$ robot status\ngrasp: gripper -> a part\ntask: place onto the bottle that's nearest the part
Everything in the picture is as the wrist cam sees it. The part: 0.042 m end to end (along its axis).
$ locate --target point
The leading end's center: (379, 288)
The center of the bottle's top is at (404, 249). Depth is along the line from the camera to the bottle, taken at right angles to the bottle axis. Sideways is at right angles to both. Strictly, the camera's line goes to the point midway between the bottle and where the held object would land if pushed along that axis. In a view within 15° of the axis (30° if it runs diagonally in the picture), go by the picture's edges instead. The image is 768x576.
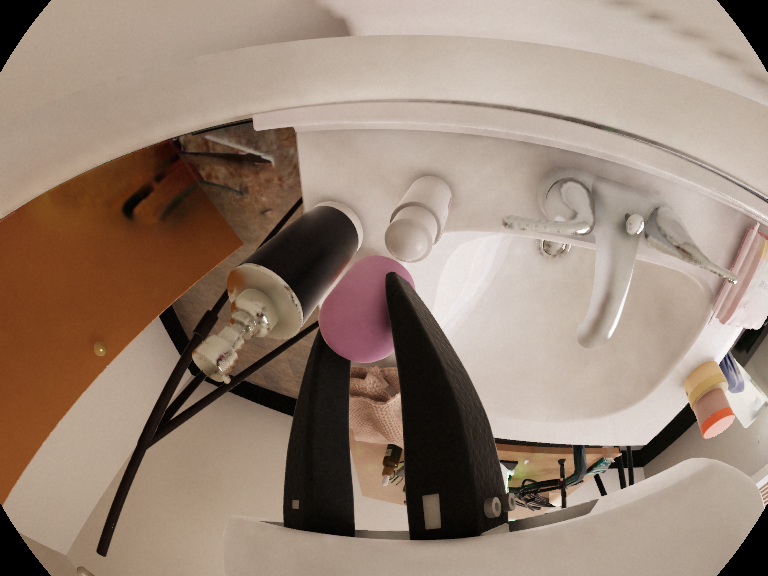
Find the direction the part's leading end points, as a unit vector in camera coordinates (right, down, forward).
[0.25, -0.47, 0.84]
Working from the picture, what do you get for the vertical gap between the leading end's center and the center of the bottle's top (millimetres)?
34
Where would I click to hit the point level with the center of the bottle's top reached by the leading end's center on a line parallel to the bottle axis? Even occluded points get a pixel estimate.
(396, 257)
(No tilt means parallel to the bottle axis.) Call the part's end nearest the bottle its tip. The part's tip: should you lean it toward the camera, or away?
toward
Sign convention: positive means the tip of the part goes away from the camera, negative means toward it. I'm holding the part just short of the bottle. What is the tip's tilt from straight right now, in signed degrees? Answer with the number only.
6
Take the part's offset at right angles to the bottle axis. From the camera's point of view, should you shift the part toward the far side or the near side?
The near side
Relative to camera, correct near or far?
Near
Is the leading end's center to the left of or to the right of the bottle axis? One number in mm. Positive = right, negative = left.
-2
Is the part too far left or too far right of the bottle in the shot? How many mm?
Left, 2 mm
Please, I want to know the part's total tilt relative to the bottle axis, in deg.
6
